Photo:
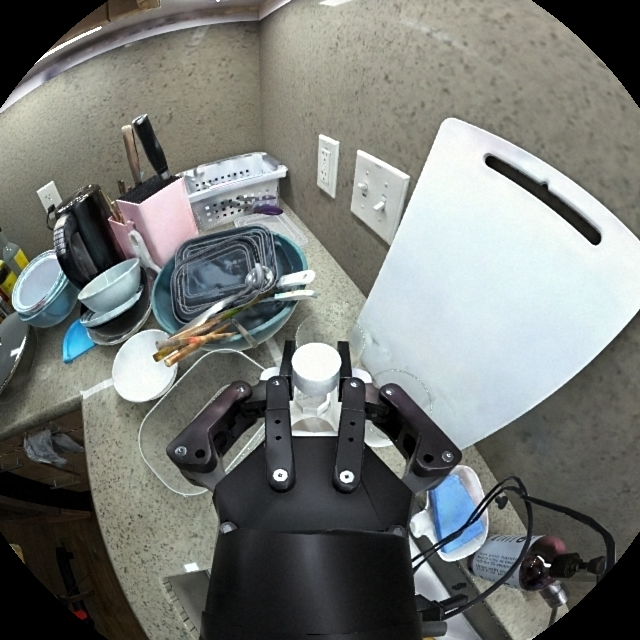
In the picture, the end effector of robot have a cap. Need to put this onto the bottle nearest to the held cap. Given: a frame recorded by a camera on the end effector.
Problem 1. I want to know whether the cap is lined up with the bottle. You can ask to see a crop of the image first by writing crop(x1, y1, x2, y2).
crop(250, 310, 350, 410)
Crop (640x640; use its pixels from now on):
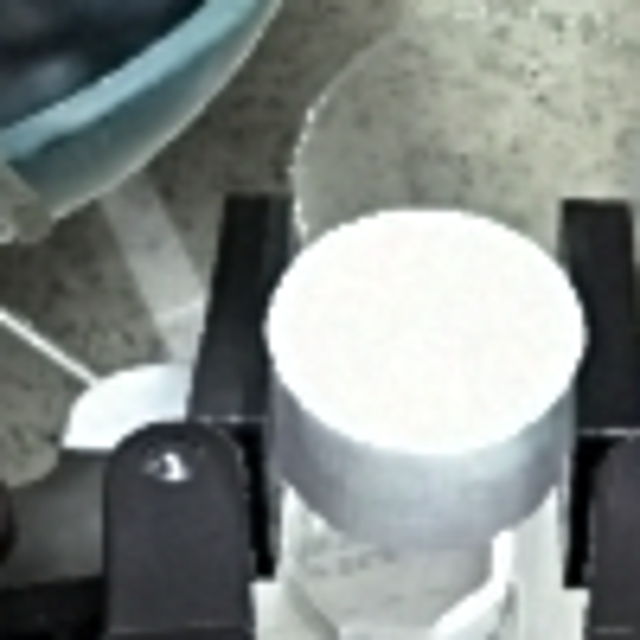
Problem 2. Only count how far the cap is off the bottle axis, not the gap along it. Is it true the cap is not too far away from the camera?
No
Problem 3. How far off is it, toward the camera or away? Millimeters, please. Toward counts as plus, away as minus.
-8 mm
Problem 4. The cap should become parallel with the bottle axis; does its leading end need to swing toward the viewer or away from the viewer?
Away
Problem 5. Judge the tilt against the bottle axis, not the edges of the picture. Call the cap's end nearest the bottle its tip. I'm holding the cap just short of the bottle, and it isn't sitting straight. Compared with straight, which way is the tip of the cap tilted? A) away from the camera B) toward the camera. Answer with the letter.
B
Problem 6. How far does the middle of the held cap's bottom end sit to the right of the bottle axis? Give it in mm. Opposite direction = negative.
2
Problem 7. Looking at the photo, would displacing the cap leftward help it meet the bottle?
Yes
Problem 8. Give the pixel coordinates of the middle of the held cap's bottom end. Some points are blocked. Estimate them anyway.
(422, 427)
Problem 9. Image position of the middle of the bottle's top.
(399, 534)
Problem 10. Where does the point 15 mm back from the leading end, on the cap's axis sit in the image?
(425, 335)
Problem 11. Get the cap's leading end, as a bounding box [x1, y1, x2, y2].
[272, 311, 570, 554]
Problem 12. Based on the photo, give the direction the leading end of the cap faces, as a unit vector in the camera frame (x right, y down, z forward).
[-0.03, 0.74, 0.67]
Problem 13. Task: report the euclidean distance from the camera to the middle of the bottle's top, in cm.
17.9 cm
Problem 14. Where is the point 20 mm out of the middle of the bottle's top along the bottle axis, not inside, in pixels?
(402, 458)
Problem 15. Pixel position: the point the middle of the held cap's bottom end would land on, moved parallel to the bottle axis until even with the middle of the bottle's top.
(420, 469)
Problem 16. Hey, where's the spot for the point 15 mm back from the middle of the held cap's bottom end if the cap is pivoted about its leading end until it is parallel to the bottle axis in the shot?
(426, 360)
